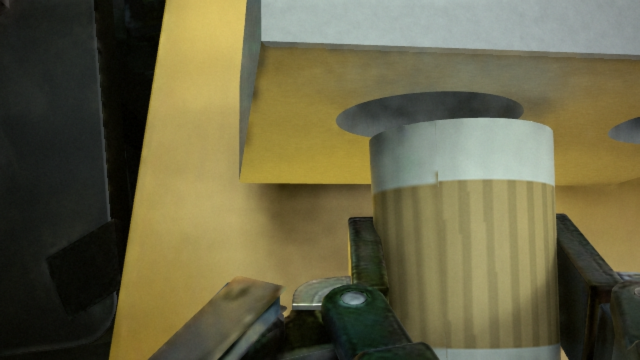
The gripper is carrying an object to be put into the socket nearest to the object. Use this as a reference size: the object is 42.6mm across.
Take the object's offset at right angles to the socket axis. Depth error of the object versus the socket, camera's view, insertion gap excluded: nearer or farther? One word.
farther
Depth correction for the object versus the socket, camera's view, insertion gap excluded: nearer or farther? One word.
nearer
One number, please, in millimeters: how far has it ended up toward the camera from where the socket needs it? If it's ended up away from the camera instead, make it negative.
-1.7 mm
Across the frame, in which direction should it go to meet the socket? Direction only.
left
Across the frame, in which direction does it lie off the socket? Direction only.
right
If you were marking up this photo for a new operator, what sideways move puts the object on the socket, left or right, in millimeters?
Left, 7.0 mm
